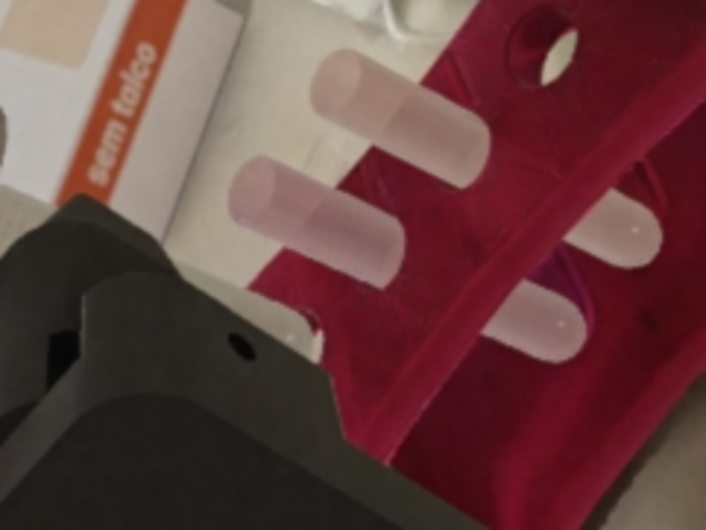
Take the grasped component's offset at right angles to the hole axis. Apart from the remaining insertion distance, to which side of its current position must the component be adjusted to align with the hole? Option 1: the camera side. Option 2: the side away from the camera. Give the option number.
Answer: 2
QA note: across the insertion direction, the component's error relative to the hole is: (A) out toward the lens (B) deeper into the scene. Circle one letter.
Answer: A
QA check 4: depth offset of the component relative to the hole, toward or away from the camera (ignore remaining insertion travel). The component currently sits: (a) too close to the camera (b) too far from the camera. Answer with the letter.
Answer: a
